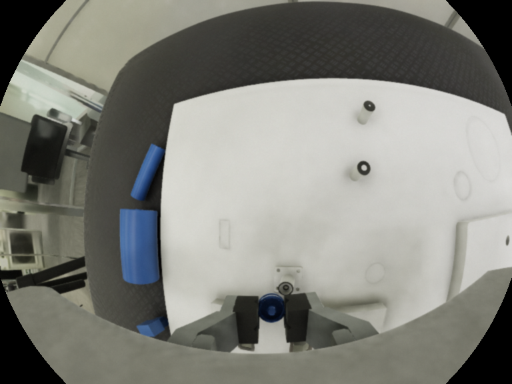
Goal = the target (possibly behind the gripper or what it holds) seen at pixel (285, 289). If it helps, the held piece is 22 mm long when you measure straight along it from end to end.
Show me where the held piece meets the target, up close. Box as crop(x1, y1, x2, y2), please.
crop(240, 260, 340, 360)
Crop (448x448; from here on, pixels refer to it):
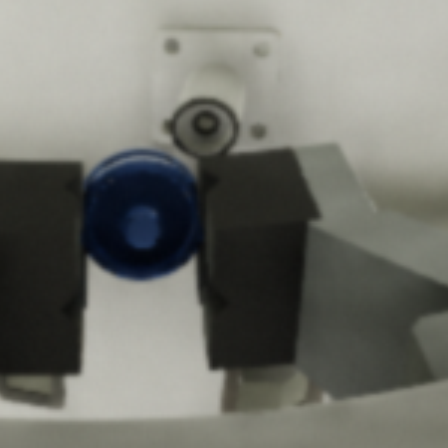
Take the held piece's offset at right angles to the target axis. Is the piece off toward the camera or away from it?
away
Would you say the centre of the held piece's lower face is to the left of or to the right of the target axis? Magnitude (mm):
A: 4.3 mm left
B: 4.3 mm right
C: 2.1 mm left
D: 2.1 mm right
A
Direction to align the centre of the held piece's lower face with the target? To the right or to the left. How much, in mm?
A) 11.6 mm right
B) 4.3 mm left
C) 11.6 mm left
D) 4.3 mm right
D
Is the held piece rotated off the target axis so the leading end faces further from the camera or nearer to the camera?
Further
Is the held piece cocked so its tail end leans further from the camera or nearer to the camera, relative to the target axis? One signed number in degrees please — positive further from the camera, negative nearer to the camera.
-23
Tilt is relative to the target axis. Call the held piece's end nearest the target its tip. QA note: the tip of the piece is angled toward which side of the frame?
Left
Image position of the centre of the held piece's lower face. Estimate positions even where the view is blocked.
(139, 204)
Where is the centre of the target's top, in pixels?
(204, 130)
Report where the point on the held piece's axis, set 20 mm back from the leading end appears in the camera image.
(142, 227)
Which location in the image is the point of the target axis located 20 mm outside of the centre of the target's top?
(182, 203)
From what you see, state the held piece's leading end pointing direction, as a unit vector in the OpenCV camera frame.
[0.06, 0.47, 0.88]
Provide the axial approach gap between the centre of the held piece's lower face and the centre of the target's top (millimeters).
4.6 mm
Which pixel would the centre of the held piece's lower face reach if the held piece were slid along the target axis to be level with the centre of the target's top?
(146, 188)
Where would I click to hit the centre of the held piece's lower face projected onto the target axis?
(199, 144)
